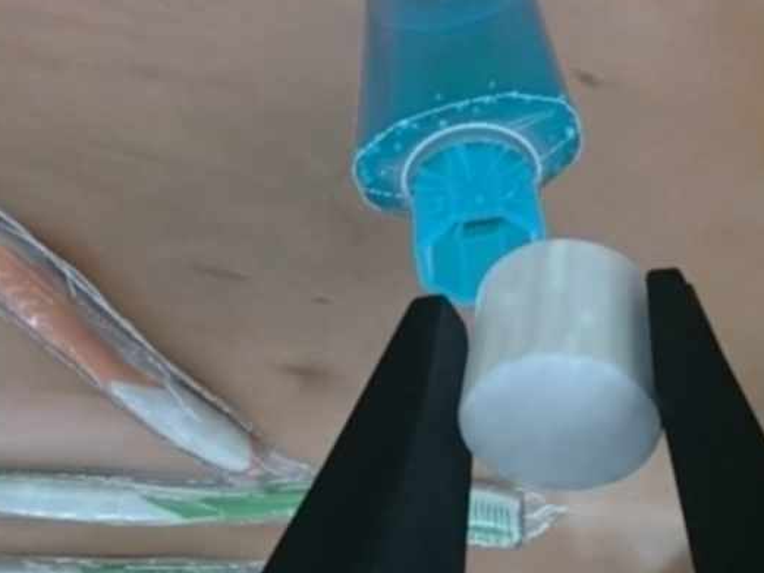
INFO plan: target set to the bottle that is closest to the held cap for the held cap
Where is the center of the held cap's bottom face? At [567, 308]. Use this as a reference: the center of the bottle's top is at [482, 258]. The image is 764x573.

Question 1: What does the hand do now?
Swing the held cap's rear end 12° right and 7° away from the camera, pivoting on its leading end. Shift the held cap 9.6 mm left and 4.4 mm toward the camera. Then slide it straight on.
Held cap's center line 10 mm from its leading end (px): [563, 370]
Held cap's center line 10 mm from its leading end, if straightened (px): [582, 374]
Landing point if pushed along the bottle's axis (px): [557, 266]
